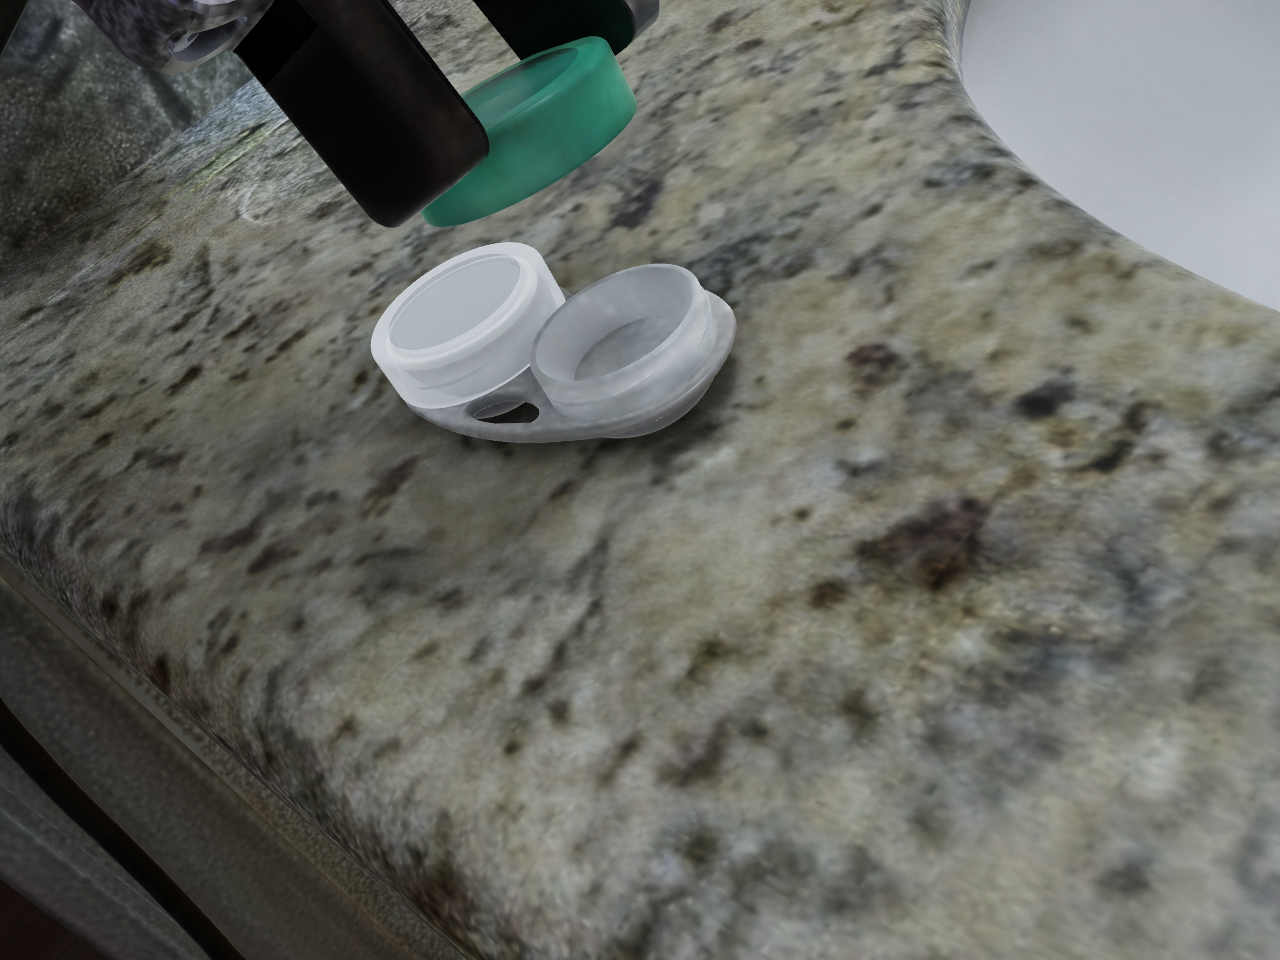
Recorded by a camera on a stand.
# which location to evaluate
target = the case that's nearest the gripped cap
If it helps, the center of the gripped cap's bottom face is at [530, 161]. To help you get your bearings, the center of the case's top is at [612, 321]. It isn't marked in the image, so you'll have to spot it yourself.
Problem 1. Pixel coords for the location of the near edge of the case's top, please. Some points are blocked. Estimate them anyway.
[636, 366]
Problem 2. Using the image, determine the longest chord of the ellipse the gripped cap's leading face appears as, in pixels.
243 px
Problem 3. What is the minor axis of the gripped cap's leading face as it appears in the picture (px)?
58 px
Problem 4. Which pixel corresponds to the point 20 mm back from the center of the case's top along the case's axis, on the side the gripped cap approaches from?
[548, 205]
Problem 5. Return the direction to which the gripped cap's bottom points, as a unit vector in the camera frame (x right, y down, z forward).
[0.45, 0.76, 0.46]
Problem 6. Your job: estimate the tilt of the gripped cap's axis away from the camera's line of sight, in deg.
77°
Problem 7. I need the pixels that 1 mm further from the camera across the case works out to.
3.5
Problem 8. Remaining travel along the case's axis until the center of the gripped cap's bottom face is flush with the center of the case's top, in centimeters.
2.77 cm
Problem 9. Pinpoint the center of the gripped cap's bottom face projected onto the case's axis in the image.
[521, 156]
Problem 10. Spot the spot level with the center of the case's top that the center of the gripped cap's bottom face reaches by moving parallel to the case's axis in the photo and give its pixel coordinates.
[622, 328]
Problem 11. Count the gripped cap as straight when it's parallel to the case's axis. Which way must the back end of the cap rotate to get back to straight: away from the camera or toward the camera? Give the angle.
Toward the camera, 8°
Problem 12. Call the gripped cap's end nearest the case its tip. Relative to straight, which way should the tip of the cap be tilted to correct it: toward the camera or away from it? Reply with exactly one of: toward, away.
away
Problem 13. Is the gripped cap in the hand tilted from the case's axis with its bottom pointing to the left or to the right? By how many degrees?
right, 1°
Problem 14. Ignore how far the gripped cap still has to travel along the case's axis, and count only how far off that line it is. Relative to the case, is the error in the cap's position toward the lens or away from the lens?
Toward the lens
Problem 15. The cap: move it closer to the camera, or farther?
Farther
